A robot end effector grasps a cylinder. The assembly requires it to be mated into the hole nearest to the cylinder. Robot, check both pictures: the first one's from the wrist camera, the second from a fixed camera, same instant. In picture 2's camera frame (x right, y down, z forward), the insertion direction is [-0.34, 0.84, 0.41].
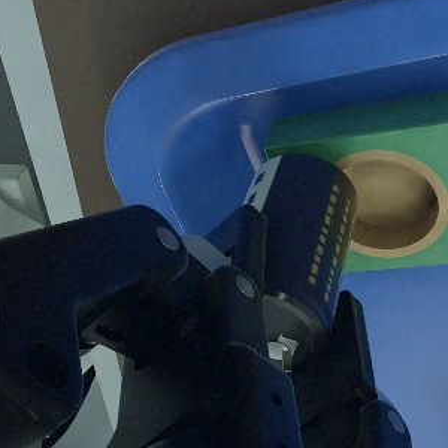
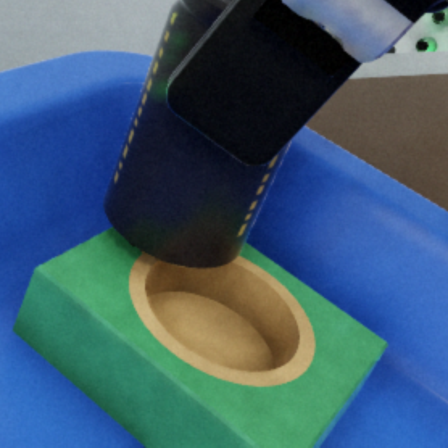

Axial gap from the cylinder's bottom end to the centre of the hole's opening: 3.1 mm
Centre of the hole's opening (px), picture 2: x=223, y=307
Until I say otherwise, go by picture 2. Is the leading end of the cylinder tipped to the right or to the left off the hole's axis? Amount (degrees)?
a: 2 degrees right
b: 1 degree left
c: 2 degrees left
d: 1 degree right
a
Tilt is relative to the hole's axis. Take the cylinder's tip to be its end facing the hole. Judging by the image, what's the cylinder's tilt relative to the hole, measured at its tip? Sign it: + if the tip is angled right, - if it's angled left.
2°
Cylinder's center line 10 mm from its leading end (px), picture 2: x=188, y=183
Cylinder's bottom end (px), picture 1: x=304, y=196
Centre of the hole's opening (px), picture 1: x=381, y=206
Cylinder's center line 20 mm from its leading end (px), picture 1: x=289, y=243
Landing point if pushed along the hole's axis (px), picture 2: x=167, y=233
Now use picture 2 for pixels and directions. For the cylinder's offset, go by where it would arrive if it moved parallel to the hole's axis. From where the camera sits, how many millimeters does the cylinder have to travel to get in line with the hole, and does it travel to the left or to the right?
16.1 mm, to the right
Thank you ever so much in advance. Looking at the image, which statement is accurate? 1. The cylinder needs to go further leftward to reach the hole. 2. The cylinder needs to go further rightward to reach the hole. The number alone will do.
2
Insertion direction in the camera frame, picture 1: [0.20, -0.58, 0.79]
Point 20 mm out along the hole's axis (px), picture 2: x=264, y=225
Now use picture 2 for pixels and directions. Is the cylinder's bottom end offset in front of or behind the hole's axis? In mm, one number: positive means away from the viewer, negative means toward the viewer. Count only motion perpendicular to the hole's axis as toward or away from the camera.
14.4
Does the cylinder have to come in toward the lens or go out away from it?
in
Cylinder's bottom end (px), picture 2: x=172, y=222
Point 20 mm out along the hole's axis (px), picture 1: x=374, y=253
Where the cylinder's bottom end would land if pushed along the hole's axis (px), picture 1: x=306, y=189
